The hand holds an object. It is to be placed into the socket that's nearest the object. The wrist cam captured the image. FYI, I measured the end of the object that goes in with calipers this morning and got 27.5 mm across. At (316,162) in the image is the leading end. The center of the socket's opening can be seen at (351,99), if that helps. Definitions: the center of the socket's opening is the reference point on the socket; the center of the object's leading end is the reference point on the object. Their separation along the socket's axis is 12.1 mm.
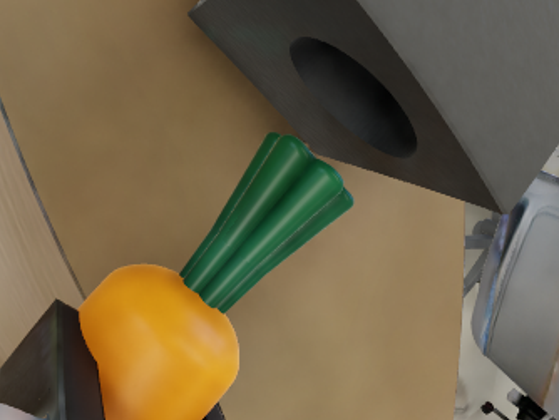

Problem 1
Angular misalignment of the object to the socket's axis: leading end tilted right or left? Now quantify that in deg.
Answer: left, 2°
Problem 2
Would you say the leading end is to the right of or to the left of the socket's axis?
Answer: right
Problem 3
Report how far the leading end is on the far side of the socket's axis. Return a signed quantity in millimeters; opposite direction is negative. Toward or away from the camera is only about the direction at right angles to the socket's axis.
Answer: 3.5
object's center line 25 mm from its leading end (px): (225,266)
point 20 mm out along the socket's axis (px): (275,180)
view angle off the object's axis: 78°
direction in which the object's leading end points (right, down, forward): [0.66, -0.75, 0.04]
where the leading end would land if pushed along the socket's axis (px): (359,115)
